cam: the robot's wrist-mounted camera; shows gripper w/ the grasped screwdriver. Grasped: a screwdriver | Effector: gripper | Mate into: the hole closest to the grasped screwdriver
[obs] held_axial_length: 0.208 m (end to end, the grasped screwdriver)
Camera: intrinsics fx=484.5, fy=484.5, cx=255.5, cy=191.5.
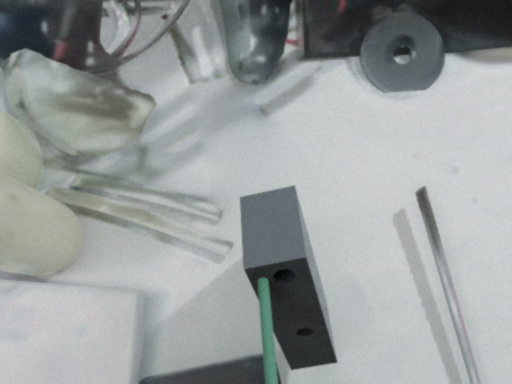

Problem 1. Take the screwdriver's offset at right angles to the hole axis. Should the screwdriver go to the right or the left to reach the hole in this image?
The right
